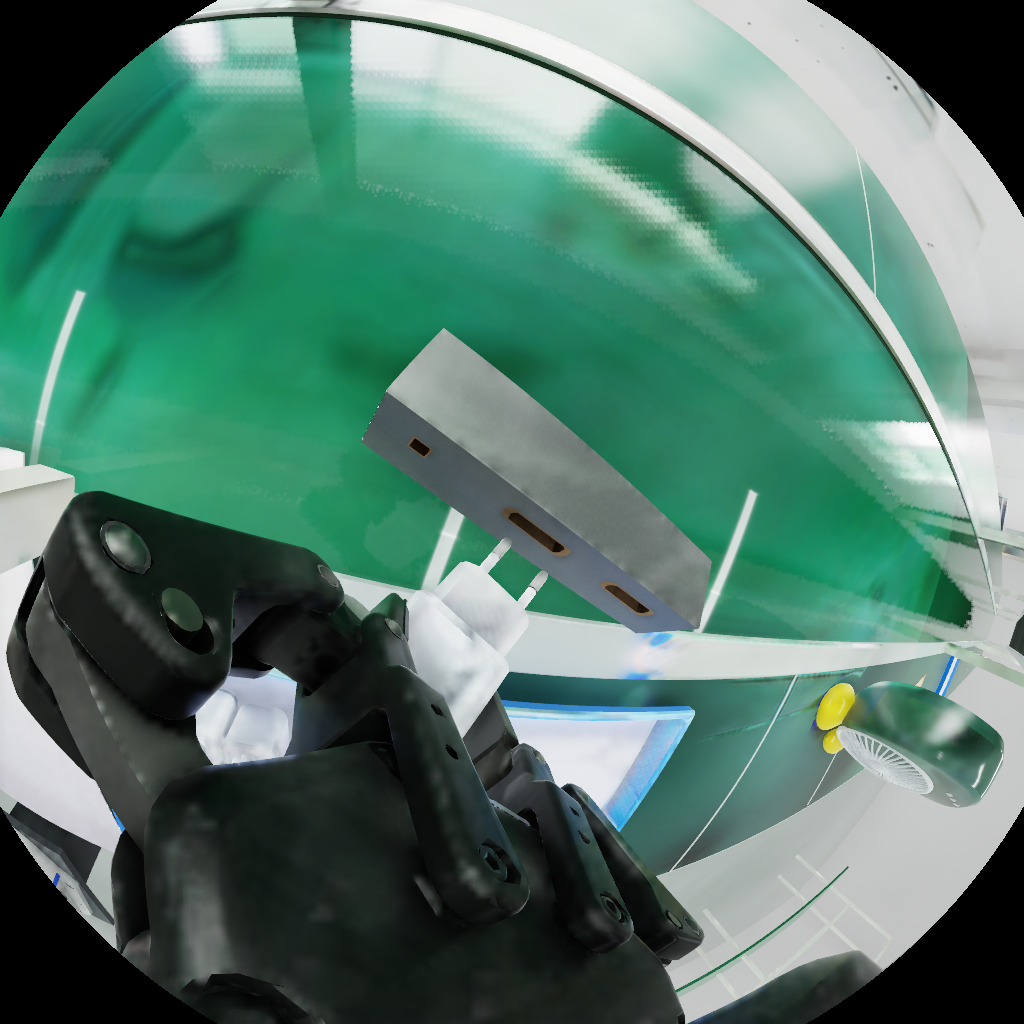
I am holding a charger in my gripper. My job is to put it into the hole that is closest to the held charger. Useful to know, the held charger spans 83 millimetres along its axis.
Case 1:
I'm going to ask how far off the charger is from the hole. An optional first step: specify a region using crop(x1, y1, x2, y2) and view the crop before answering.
crop(370, 460, 660, 750)
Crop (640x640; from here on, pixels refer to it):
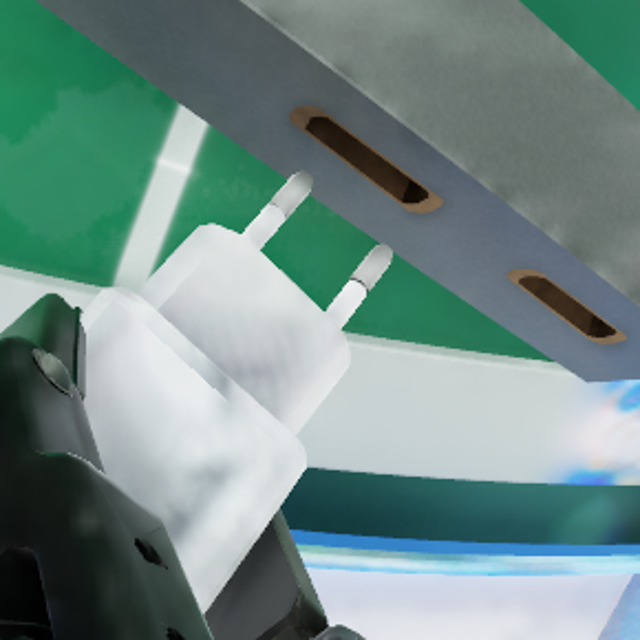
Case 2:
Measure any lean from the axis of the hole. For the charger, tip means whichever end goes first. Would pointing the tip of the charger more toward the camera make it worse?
No
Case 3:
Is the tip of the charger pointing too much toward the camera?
No
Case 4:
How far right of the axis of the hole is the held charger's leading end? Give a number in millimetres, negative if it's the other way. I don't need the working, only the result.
0.4
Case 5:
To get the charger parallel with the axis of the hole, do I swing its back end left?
No
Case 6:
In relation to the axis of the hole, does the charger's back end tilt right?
No
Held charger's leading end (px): [348, 211]
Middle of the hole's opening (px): [367, 161]
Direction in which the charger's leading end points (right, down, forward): [0.57, -0.62, 0.53]
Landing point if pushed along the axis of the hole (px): [369, 162]
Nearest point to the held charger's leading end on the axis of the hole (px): [346, 210]
